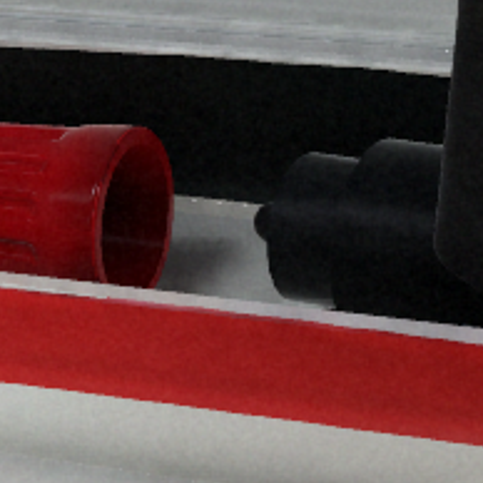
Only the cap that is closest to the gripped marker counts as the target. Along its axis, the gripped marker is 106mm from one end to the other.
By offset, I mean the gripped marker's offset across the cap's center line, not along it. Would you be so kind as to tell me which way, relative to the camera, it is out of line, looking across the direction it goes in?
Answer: Toward the camera

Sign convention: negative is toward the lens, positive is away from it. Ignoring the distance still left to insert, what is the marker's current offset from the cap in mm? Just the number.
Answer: -2

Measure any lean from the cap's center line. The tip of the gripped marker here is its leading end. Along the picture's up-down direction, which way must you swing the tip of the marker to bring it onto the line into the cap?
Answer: Downward

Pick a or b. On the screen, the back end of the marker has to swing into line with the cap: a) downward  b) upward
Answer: b

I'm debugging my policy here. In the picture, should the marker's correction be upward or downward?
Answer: Downward

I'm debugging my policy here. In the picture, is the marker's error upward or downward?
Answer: Upward

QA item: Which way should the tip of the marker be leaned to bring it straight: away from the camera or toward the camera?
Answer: The tip should be leaned 6° toward the camera.

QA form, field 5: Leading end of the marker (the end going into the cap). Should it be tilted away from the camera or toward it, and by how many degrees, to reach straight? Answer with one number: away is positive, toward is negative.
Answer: -6°
